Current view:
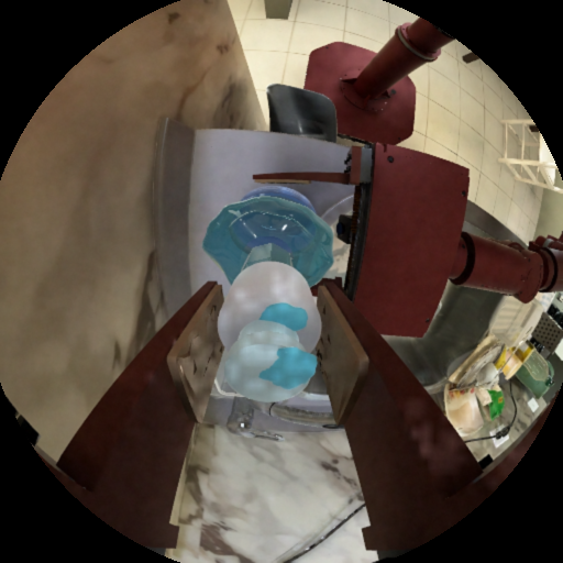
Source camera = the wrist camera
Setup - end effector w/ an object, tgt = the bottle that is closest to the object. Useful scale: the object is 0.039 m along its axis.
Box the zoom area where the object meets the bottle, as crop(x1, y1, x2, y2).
crop(150, 220, 370, 440)
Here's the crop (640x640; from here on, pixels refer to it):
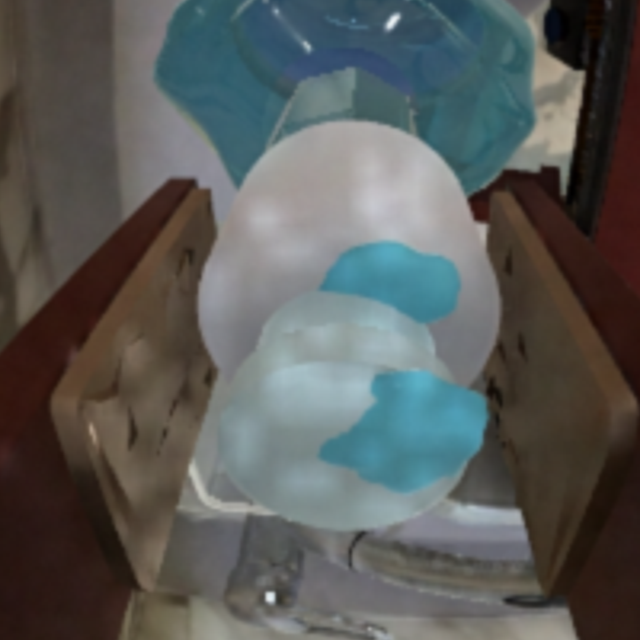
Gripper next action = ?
Tilt the object's tail end 7 degrees away from the camera, pivoting on its leading end. Move the object 2.4 mm left. Then push it straight on.
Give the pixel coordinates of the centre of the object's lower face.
(351, 236)
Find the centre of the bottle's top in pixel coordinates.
(339, 190)
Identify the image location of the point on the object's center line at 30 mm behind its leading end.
(346, 391)
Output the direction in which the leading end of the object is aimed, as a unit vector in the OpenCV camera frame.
[-0.03, -0.36, 0.93]
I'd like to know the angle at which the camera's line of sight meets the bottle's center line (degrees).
29 degrees
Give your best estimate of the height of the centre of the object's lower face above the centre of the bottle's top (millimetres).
11.9 mm
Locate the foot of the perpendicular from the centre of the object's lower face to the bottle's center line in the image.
(332, 234)
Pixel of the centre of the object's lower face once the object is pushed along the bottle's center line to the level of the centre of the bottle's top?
(355, 192)
